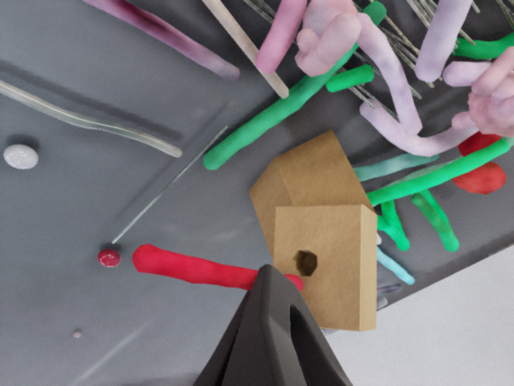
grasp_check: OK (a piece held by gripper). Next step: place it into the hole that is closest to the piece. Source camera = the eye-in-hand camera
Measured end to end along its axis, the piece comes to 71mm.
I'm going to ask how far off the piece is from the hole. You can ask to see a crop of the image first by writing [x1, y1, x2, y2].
[240, 230, 350, 340]
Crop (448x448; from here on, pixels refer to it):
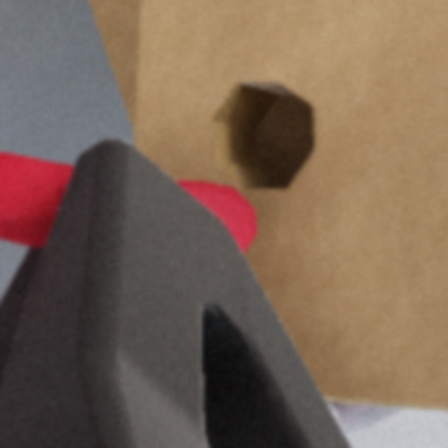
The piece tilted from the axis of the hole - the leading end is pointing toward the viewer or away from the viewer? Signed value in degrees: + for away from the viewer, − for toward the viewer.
-10.6
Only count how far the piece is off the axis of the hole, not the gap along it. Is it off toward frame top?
No
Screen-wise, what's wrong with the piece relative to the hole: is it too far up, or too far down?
It's too far down on the screen.
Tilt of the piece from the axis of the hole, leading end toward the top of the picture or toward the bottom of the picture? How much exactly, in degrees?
0.9 degrees down
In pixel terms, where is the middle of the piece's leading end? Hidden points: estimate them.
[237, 224]
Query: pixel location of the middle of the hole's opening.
[262, 134]
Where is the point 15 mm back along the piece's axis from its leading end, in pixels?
[136, 207]
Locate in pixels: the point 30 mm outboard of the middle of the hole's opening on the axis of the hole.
[118, 100]
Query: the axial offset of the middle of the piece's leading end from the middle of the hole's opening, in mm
2
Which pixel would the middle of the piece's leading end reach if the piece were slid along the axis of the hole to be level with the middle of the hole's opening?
[245, 225]
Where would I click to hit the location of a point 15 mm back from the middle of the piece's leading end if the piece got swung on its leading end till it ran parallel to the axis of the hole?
[167, 216]
